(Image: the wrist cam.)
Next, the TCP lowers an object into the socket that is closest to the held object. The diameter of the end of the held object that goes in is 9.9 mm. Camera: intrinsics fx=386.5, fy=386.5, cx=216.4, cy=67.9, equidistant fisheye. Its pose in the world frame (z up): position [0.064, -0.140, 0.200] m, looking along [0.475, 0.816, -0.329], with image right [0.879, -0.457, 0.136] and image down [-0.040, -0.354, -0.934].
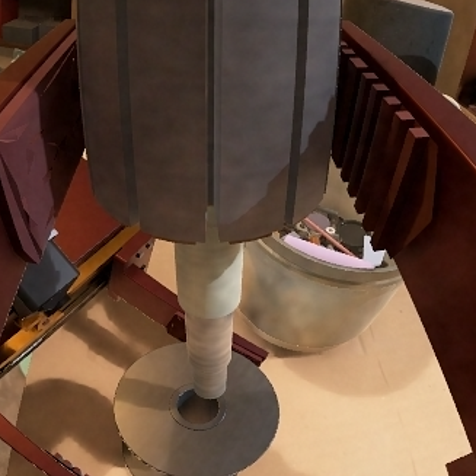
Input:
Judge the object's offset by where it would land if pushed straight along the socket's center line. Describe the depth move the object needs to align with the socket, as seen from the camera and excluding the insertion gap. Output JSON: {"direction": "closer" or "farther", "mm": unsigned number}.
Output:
{"direction": "closer", "mm": 2.7}
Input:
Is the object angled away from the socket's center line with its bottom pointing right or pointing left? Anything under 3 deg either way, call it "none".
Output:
right
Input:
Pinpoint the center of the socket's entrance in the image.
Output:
(198, 405)
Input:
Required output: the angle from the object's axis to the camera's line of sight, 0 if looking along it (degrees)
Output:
31 deg
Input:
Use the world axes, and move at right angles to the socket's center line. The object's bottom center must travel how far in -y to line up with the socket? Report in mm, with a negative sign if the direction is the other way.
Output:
0.9
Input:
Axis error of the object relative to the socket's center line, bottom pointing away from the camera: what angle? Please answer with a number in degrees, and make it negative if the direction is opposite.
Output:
-5
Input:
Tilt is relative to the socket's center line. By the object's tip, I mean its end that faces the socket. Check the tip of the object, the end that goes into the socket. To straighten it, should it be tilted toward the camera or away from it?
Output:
Away from it
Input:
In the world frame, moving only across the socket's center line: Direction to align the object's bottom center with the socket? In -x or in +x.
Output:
-x
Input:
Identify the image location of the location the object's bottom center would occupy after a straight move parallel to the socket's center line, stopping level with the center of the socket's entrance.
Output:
(205, 401)
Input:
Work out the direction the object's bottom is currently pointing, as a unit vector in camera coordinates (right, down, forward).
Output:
[-0.01, 0.98, 0.21]
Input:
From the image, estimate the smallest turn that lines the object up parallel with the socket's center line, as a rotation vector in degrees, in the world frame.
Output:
[10, 3, 0]
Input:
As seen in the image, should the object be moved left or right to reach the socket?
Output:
Left
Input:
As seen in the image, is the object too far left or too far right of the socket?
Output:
Too far right
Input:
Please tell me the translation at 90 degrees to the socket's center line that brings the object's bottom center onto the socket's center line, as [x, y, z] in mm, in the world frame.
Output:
[-3.0, -0.9, 0.0]
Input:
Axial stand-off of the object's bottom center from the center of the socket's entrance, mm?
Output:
12.7 mm
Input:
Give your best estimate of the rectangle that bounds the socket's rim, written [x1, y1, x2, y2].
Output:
[177, 388, 218, 423]
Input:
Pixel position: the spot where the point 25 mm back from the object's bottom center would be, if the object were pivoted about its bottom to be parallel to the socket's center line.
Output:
(221, 353)
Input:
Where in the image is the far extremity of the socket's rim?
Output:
(203, 389)
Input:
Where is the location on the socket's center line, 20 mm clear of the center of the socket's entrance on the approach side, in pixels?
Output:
(205, 384)
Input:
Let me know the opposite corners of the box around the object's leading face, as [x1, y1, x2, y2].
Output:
[193, 375, 225, 400]
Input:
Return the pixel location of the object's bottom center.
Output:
(209, 387)
